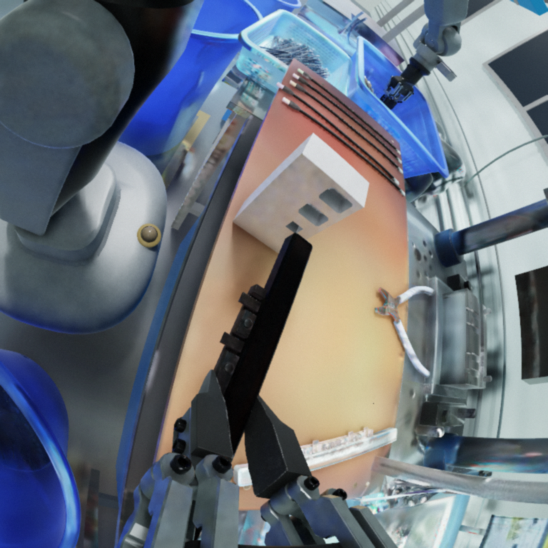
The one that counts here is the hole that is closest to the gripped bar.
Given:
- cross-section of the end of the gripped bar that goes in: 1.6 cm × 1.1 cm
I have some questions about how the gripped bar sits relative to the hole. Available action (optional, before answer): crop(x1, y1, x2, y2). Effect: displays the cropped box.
crop(230, 160, 390, 320)
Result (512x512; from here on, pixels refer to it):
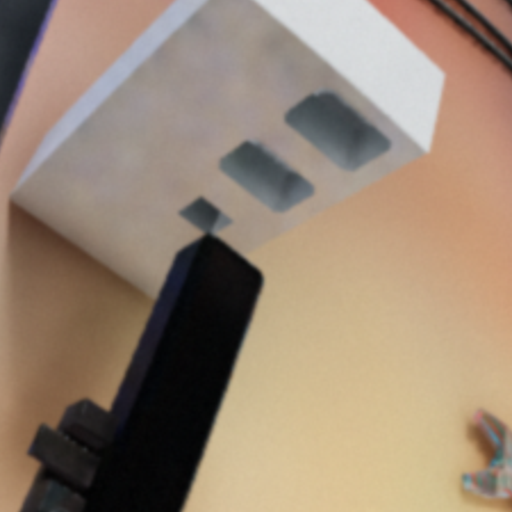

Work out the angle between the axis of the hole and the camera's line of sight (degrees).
48

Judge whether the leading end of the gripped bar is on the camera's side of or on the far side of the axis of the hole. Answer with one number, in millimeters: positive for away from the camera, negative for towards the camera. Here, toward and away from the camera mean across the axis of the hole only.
-3.5

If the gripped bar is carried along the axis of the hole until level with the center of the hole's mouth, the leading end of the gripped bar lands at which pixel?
(261, 163)

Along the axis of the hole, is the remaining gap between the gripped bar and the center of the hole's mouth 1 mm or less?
No

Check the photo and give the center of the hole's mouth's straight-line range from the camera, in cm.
19.3 cm

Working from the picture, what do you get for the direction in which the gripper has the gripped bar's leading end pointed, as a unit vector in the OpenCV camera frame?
[0.34, -0.81, 0.48]

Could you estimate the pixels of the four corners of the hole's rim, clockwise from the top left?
(213, 164), (252, 135), (319, 190), (278, 215)

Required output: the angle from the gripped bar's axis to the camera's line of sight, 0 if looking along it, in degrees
53

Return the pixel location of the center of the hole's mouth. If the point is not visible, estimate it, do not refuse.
(266, 177)

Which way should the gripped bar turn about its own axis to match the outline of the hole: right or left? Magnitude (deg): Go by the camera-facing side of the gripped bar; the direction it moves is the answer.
1° left

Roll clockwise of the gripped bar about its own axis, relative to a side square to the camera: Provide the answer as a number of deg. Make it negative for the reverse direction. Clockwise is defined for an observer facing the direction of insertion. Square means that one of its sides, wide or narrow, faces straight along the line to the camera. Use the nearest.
+26

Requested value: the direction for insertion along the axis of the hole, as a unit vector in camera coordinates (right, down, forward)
[0.35, -0.82, 0.46]

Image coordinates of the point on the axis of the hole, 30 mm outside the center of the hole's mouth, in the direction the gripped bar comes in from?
(225, 284)

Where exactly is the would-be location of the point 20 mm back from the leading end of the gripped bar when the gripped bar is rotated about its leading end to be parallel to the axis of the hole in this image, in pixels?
(191, 341)

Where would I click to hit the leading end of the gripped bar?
(224, 259)

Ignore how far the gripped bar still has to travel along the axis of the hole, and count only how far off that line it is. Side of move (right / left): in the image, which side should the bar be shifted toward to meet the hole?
Right

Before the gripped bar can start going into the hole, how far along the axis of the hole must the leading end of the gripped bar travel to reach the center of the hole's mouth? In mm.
27.0 mm

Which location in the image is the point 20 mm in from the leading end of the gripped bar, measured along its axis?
(192, 340)

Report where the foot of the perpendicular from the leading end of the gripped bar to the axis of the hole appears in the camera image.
(229, 272)

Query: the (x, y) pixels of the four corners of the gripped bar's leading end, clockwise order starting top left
(178, 246), (212, 226), (270, 272), (235, 290)
